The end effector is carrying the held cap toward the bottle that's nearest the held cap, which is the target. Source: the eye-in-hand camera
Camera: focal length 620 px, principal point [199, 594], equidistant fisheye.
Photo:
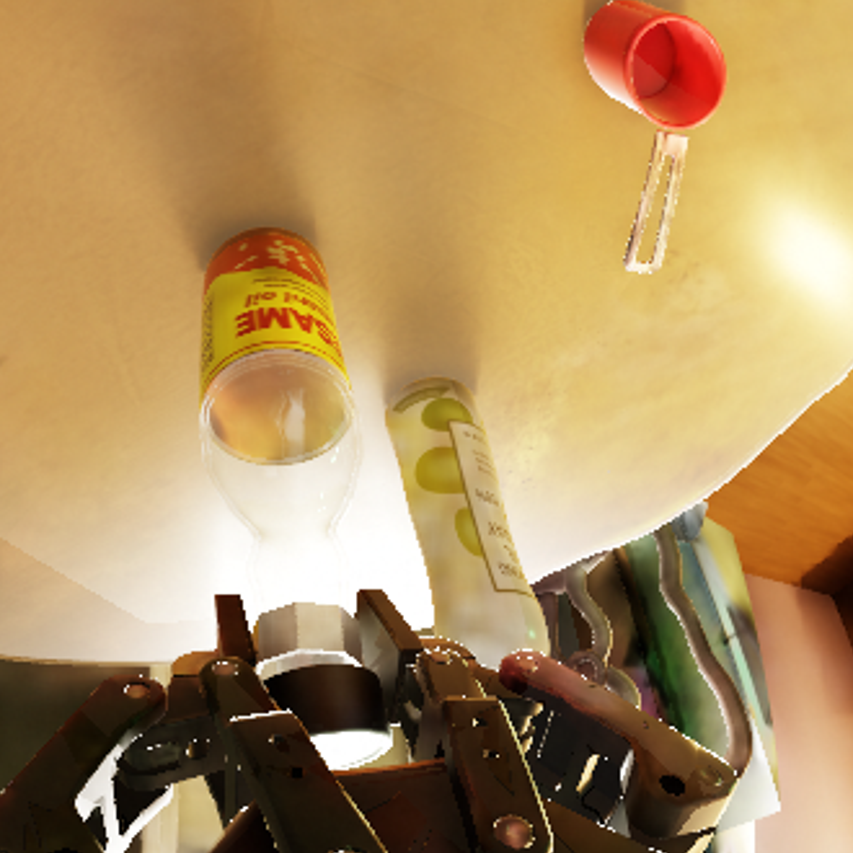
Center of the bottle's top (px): [307, 673]
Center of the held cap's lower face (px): [311, 692]
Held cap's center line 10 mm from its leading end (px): [317, 729]
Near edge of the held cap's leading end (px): [309, 663]
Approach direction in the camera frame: [0.02, -0.86, 0.52]
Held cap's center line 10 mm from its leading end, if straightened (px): [313, 730]
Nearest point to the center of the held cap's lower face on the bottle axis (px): [309, 701]
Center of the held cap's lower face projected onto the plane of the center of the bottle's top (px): [309, 664]
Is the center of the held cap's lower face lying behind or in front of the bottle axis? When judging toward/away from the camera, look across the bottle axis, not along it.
In front
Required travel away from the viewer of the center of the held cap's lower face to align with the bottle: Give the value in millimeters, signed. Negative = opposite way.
6
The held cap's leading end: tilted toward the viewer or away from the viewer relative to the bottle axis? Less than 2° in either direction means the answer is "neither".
neither
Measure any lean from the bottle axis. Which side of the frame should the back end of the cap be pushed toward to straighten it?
Left
